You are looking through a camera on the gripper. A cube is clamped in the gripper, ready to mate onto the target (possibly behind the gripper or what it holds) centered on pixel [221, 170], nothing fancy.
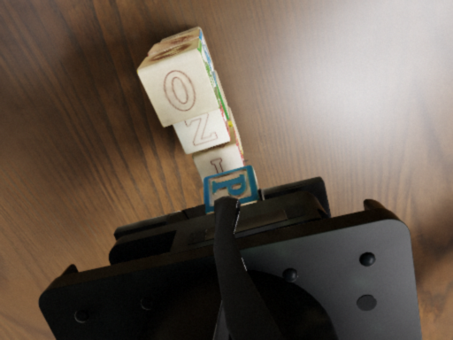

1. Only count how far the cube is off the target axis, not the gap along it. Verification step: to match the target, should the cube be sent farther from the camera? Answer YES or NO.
NO

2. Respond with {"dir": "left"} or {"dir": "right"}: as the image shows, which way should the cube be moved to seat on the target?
{"dir": "left"}

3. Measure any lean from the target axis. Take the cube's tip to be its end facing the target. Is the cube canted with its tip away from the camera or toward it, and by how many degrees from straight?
Tip toward the camera, 8°

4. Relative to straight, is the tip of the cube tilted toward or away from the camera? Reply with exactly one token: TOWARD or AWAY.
TOWARD

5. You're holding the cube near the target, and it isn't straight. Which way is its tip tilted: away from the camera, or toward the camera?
toward
